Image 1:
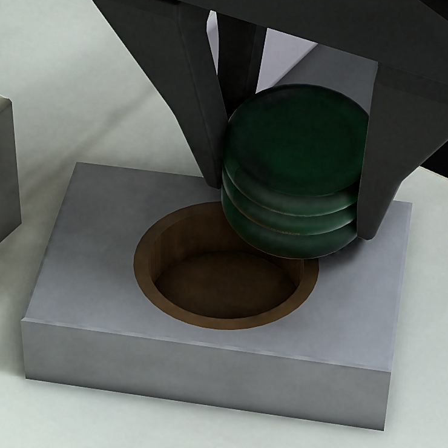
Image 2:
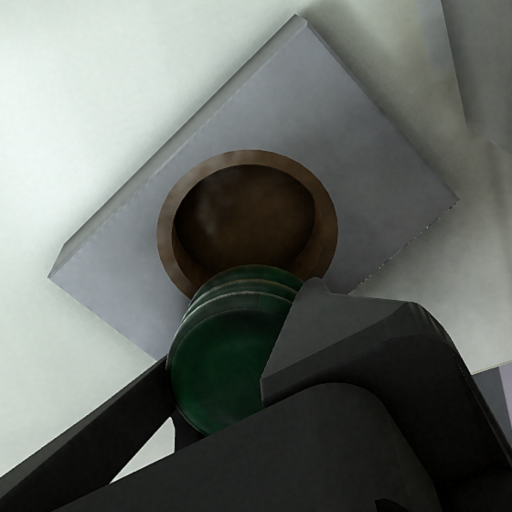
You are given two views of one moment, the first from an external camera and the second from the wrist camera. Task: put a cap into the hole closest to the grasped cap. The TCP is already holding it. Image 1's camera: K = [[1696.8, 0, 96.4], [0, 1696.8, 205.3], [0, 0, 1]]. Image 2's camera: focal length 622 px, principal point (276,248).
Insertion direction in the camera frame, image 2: [-0.11, -0.42, 0.90]
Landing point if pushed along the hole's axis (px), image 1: (293,223)
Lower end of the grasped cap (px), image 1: (295,201)
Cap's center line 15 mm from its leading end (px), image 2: (252,362)
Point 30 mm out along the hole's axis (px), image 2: (259,300)
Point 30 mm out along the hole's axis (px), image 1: (228,164)
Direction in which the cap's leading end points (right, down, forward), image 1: [0.02, 0.62, 0.79]
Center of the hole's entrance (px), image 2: (248,237)
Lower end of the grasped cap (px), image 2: (257,330)
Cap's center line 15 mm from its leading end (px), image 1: (300,160)
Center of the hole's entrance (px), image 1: (225,263)
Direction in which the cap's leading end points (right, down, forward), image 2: [0.05, -0.34, 0.94]

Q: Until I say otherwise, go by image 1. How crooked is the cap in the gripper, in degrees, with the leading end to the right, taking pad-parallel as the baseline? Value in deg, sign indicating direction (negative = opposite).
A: -1
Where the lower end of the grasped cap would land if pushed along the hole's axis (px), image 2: (254,315)

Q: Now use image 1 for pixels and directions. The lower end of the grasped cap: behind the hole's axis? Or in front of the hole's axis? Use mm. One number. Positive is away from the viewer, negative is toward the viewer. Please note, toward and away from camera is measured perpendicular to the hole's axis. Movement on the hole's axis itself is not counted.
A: +14.6

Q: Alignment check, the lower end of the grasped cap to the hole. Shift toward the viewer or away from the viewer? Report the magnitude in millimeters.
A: 14.6 mm toward

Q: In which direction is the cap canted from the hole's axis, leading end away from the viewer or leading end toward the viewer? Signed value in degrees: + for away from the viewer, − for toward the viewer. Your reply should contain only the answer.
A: +10

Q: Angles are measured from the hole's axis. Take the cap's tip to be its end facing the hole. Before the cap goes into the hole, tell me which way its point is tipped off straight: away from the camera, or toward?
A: Away
